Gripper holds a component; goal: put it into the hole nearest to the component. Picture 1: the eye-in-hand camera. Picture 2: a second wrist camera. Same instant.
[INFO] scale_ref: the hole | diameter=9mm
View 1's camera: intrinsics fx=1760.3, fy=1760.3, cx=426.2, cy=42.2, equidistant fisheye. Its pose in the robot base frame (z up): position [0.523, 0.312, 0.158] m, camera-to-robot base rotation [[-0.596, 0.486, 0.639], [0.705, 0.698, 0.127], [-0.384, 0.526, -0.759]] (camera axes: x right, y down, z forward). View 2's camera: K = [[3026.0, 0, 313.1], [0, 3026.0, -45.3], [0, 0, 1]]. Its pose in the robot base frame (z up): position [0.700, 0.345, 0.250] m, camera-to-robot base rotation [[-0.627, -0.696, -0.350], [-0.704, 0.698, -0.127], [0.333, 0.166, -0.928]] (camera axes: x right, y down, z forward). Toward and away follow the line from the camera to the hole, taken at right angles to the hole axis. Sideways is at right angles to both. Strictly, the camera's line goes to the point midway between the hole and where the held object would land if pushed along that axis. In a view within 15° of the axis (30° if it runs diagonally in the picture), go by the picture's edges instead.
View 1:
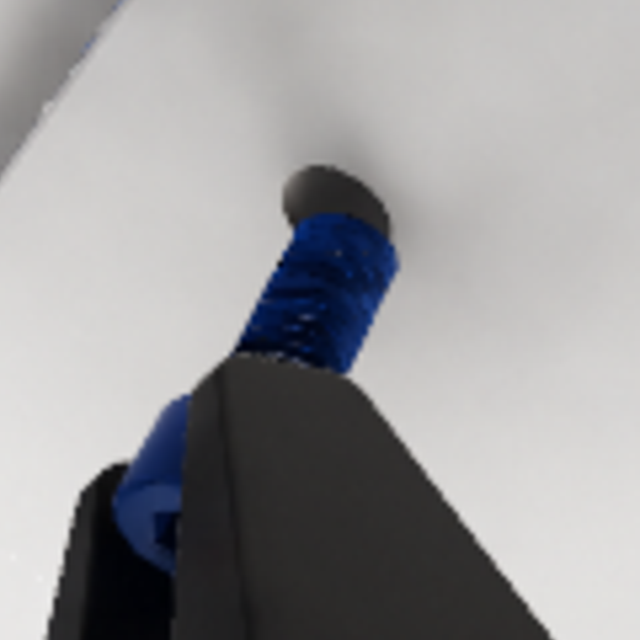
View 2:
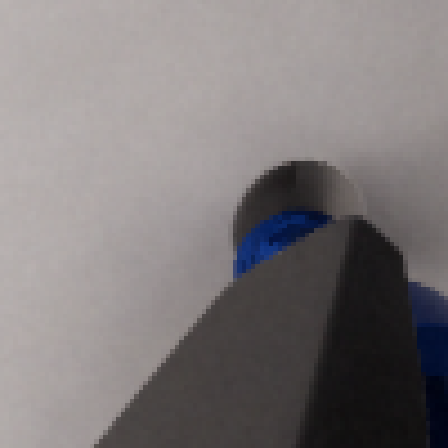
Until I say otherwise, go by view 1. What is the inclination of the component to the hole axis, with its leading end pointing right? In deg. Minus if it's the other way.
-6

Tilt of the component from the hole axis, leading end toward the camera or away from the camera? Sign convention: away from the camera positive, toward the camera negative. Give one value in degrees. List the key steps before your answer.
If it were straight, the component would be seen about 48° from end-on
It's seen about 50° from end-on
Its back end leans 50 - 48 = 2° away from the camera, so its leading end points toward the camera
Answer: -2
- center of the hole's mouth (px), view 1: (335, 216)
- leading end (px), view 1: (347, 249)
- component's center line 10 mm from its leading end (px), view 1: (299, 345)
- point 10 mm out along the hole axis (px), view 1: (276, 299)
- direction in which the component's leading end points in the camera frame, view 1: [0.31, -0.60, 0.74]
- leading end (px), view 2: (293, 264)
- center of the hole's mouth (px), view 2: (300, 228)
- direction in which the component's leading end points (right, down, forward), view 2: [-0.25, -0.24, 0.94]
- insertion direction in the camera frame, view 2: [-0.33, -0.17, 0.93]
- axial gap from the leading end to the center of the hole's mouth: 2.1 mm
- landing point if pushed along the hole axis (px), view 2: (282, 256)
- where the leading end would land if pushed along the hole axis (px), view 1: (358, 232)
